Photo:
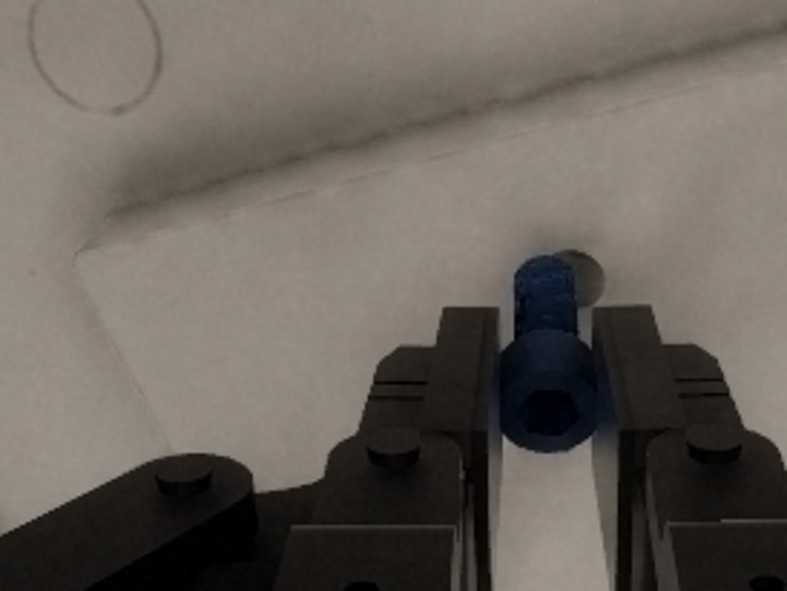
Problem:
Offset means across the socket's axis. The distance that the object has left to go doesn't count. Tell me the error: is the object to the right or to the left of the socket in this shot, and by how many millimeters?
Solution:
To the left, 3.7 millimeters
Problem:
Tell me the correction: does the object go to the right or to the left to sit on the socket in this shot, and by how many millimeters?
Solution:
To the right, 3.7 millimeters
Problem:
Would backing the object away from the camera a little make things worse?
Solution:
No
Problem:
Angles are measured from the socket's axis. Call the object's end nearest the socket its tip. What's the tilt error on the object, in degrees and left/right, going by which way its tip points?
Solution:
11° left
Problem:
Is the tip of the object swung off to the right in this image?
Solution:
No.
